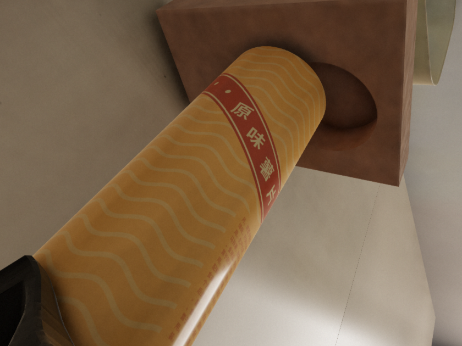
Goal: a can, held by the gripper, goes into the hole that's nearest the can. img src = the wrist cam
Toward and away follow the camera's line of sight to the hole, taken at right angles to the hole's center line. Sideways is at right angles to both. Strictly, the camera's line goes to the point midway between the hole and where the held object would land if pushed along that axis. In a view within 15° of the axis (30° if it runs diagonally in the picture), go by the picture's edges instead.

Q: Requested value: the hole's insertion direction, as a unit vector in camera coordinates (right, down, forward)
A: [0.49, -0.62, 0.62]
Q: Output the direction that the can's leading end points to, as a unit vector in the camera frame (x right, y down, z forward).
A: [0.46, -0.62, 0.64]
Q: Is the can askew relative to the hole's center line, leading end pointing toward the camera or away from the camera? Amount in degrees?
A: 1° away
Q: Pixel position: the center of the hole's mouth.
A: [322, 109]
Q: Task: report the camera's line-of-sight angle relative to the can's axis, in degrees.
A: 42
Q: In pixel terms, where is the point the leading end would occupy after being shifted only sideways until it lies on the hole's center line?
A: [318, 117]
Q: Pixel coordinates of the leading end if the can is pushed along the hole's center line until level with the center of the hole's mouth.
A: [281, 88]
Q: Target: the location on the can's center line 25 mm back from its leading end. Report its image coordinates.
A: [258, 116]
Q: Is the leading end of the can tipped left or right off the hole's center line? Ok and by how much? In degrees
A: 1° left
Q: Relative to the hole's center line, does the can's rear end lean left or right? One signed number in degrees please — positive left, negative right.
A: -1
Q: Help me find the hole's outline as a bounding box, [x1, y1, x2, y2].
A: [275, 62, 377, 150]
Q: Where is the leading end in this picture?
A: [275, 94]
